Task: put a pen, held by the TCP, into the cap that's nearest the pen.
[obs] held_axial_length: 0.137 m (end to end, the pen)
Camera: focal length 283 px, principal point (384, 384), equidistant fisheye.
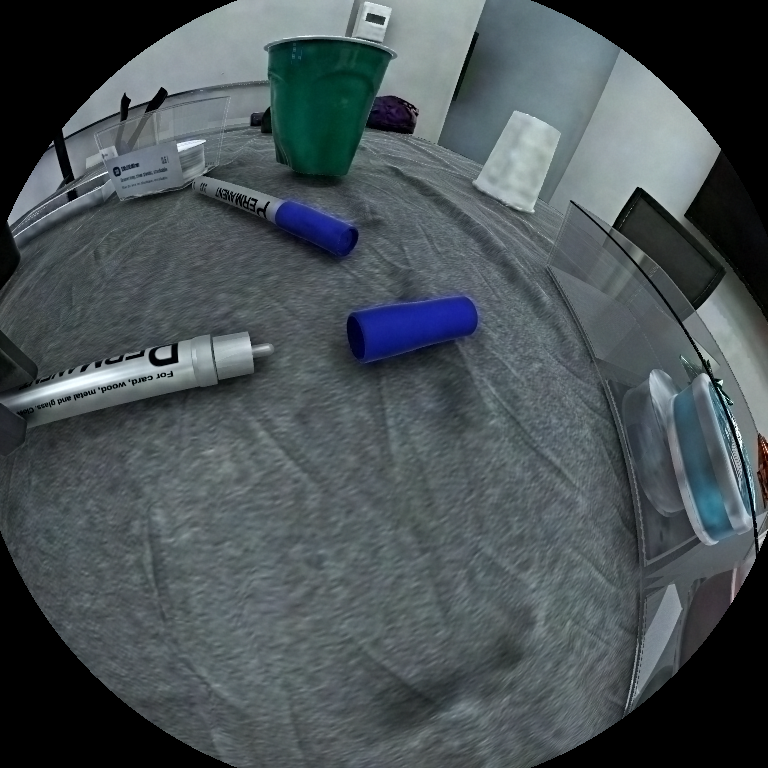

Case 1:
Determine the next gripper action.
Tilt the pen's back end 5.1° down in the image and 7.1° farther from the camera, pivoting on its leading end. Move the pen 3 mm down in the image and 6 mm closer to the camera. Then push it straight in.

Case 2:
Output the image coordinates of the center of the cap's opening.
(355, 338)

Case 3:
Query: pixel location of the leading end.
(274, 348)

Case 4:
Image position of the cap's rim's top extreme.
(350, 316)

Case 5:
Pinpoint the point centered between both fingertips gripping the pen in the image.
(18, 409)

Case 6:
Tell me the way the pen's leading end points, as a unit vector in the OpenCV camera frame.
[0.84, -0.19, 0.51]

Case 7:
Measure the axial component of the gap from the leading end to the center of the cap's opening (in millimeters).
25 mm

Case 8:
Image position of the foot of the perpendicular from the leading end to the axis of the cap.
(277, 357)

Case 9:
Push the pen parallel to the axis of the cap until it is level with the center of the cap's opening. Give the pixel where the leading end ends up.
(347, 330)
